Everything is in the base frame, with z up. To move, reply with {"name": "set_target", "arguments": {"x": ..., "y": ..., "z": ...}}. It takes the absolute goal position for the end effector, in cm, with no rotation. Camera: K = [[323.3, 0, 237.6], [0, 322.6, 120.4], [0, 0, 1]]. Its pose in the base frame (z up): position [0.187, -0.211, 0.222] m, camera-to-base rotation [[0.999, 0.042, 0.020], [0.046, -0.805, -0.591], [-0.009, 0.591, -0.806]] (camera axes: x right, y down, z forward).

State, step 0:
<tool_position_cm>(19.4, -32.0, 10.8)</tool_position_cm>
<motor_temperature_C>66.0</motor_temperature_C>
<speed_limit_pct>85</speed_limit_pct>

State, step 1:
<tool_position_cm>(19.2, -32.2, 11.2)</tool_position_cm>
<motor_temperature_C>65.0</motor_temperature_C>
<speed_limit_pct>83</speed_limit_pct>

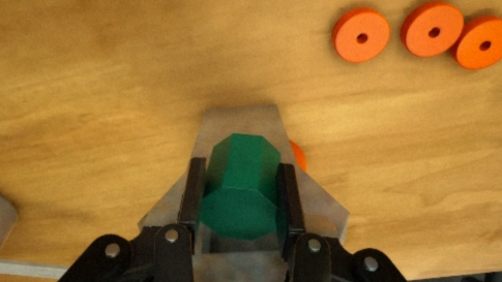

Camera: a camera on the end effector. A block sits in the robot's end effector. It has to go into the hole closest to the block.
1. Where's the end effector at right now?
(19.2, -32.2, 11.2)
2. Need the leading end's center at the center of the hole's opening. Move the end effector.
{"name": "set_target", "arguments": {"x": 19.2, "y": -32.6, "z": 11.5}}
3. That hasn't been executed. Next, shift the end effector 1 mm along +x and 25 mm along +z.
{"name": "set_target", "arguments": {"x": 19.3, "y": -32.2, "z": 13.7}}
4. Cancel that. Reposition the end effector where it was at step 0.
{"name": "set_target", "arguments": {"x": 19.4, "y": -32.0, "z": 10.8}}
